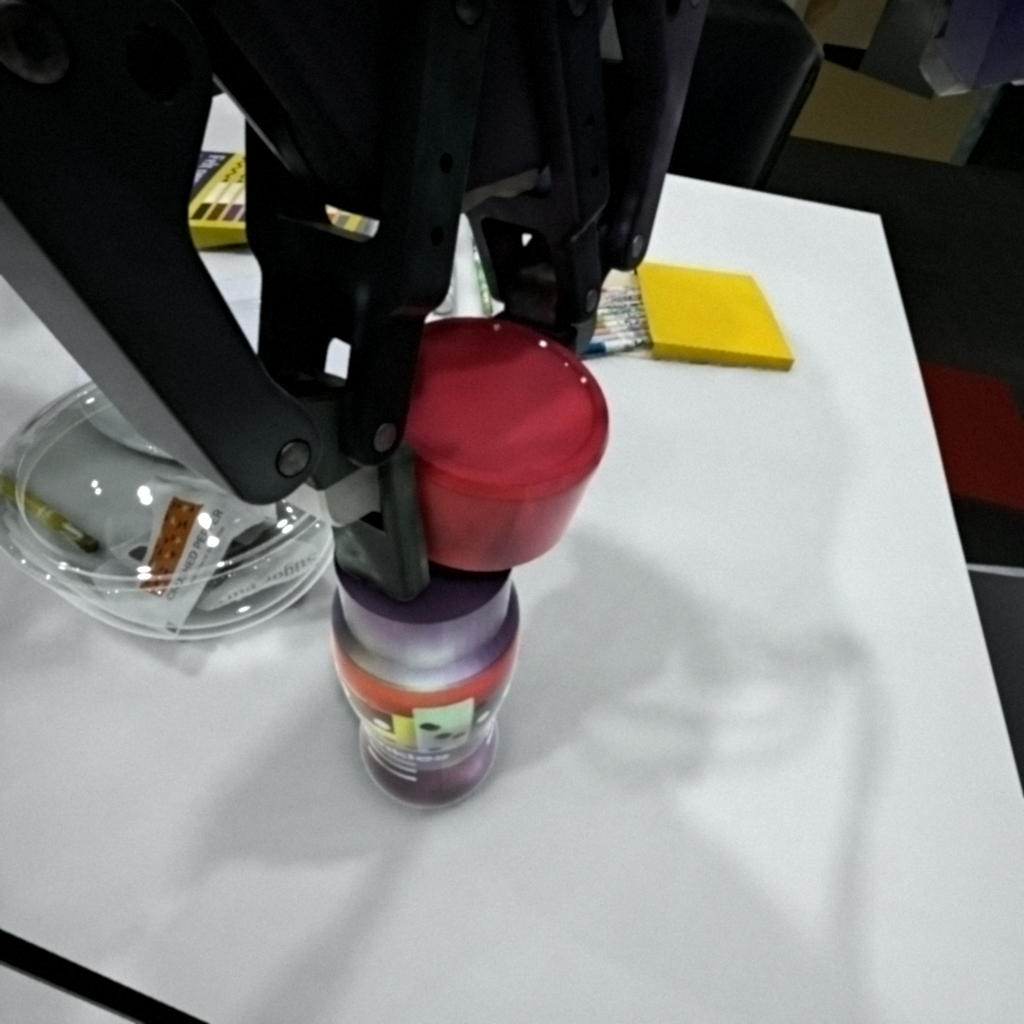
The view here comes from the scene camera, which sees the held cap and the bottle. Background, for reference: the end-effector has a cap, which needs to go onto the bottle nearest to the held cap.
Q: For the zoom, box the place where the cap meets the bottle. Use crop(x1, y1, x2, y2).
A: crop(260, 210, 750, 700)
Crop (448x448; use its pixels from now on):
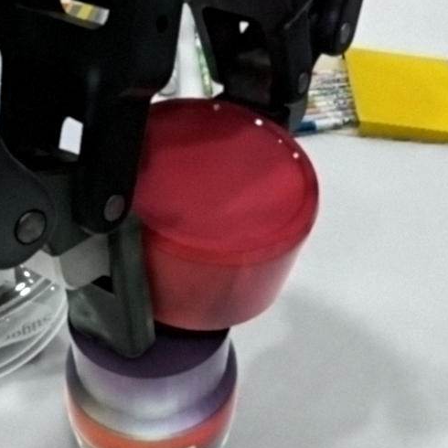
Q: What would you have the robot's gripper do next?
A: Tilt the cap's tail end 7 degrees left and 5 degrees away from the camera, pivoting on its leading end. Move the cap 11.1 mm left and 12.0 mm towards the camera. Then slide it straight on.
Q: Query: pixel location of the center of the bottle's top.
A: [150, 309]
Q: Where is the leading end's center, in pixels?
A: [195, 245]
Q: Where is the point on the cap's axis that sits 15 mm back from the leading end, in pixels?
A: [204, 203]
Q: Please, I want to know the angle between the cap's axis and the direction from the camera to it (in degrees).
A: 42
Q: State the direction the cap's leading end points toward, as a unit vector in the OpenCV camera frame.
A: [-0.20, 0.62, 0.76]
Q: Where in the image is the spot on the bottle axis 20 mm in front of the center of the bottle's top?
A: [149, 252]
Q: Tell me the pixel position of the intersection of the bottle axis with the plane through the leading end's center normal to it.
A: [149, 278]
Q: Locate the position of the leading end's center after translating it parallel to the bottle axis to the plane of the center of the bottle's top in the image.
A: [193, 275]
